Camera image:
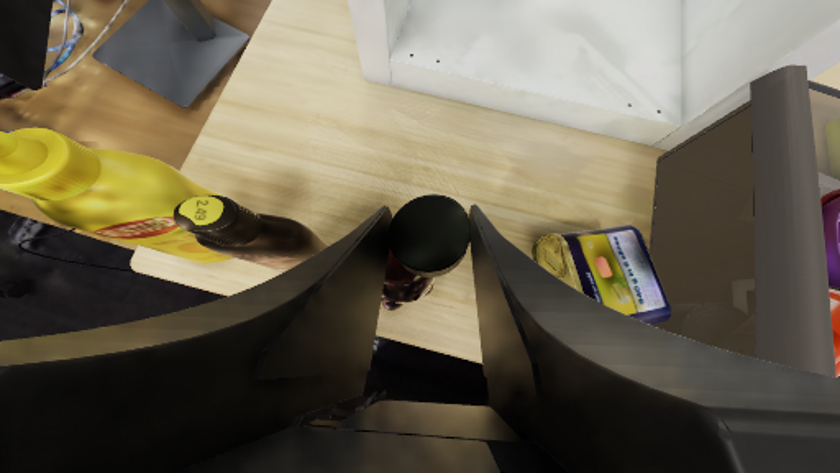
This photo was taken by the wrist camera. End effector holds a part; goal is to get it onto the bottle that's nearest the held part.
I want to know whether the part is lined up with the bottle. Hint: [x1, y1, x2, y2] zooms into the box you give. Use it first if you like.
[320, 140, 530, 350]
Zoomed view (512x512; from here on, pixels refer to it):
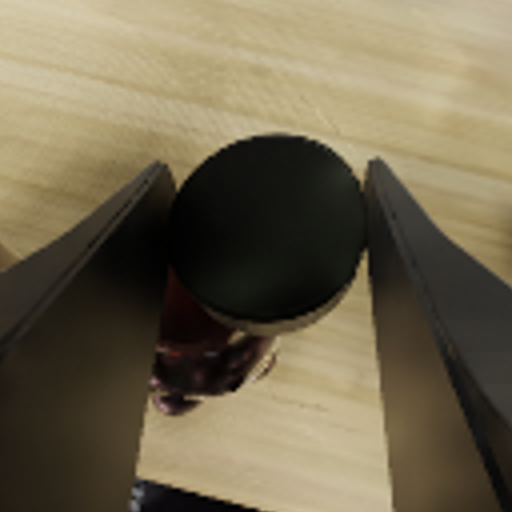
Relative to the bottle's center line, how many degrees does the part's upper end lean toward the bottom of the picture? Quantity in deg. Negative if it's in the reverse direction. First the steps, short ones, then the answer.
Bottom at [269, 244]
20 mm back along its center line: [262, 219]
If it were straight, that would be at [277, 216]
The difference has a component of 2.5 px toward the bottom of the picture
At about 5.28 px/mm, that's 2.5 / 5.28 = 0.5 mm
Its upper end leans asin(0.5 / 20) = 1° that way, so its bottom points toward the top of the picture
Answer: +1
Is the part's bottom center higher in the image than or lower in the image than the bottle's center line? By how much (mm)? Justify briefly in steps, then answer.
Bottom at [269, 244], bottle at [186, 275]
Gap along the axis ≈ 11.5 mm
Pushed straight on, it lands at [266, 256]
Its miss has a component of 18.9 px toward the top of the picture
Scale that way ≈ 4.32 px/mm
Offset = 18.9 / 4.32 = 4.4 mm
Answer: 4.4 mm higher
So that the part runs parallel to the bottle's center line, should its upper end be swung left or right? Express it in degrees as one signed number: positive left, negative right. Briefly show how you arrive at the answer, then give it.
Bottom at [269, 244]
20 mm back along its center line: [262, 219]
If it were straight, that would be at [277, 216]
The difference has a component of 14.5 px left
At about 5.5 px/mm, that's 14.5 / 5.5 = 2.6 mm
Its upper end leans asin(2.6 / 20) = 7° that way, so its bottom points right
Answer: -7
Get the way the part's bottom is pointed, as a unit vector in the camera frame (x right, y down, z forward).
[0.10, 0.24, 0.97]
